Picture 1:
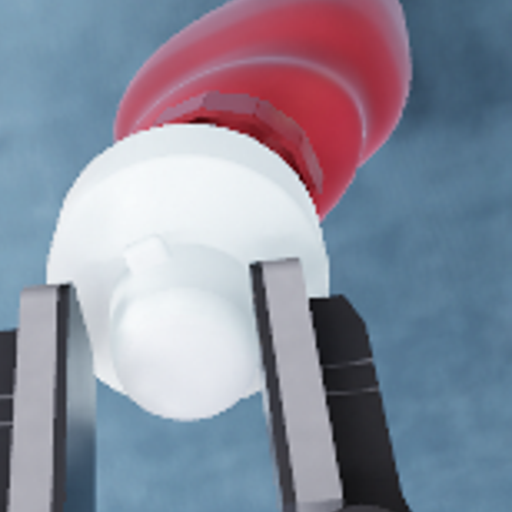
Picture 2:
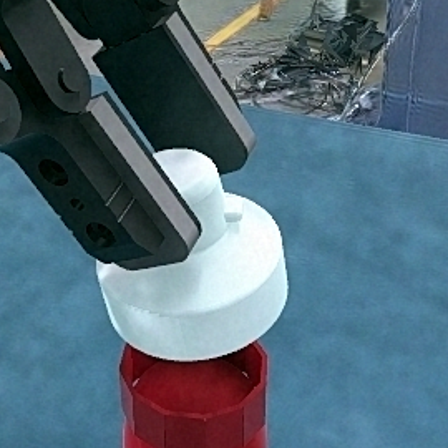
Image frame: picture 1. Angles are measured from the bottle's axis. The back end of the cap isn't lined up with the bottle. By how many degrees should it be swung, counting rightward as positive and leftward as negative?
-9°

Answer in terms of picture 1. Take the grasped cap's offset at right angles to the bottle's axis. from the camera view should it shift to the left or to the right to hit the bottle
to the right
